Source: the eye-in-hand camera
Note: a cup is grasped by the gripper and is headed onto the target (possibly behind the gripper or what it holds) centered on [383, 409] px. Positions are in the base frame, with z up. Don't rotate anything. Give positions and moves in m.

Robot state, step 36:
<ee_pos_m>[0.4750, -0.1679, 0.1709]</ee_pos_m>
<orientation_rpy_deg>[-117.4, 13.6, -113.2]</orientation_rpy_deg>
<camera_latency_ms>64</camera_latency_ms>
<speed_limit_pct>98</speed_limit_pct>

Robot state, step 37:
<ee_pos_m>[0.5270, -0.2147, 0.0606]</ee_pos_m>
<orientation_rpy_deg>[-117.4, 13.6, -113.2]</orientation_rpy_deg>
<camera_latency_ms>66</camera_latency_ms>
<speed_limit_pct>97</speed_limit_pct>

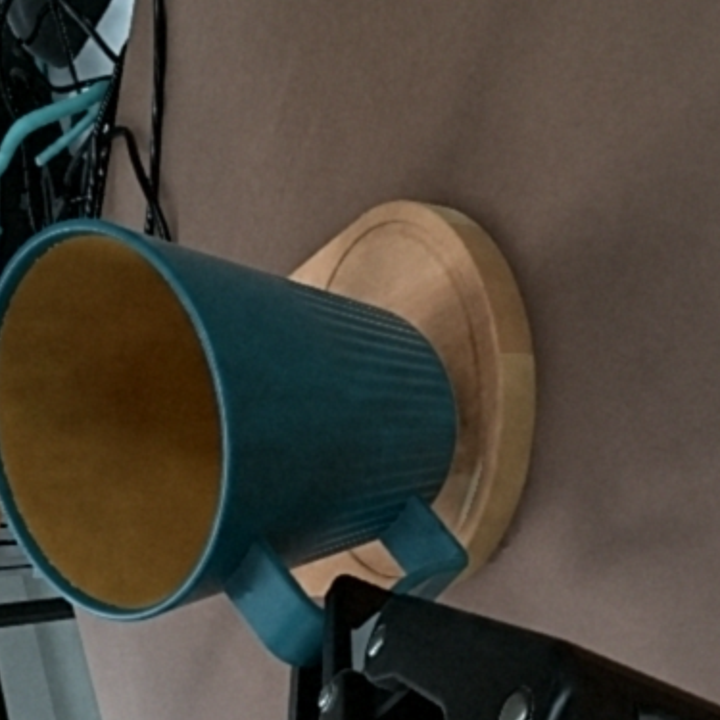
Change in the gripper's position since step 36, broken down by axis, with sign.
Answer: [0.0520, -0.0468, -0.1103]

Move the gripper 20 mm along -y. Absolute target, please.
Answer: [0.5270, -0.2347, 0.0606]
